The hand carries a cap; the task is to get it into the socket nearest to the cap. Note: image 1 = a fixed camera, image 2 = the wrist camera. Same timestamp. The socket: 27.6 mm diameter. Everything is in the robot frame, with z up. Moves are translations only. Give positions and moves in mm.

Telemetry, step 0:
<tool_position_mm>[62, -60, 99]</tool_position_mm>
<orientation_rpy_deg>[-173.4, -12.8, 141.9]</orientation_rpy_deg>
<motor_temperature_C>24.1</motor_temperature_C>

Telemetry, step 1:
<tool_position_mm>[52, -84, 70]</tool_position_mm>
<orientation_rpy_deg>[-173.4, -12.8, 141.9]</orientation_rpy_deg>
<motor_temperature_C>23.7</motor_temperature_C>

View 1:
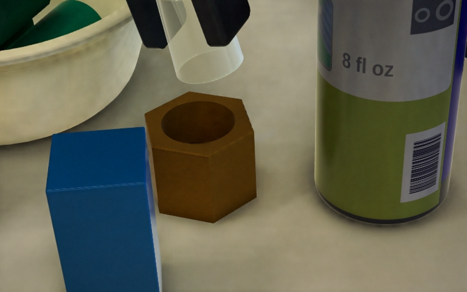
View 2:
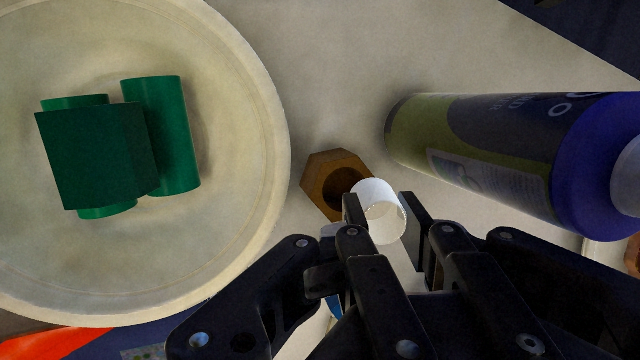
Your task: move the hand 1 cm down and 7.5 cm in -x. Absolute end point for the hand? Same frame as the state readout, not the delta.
[-23, -84, 60]

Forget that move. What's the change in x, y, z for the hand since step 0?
[-10, -24, -29]

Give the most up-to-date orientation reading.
[-173.4, -12.8, 141.9]
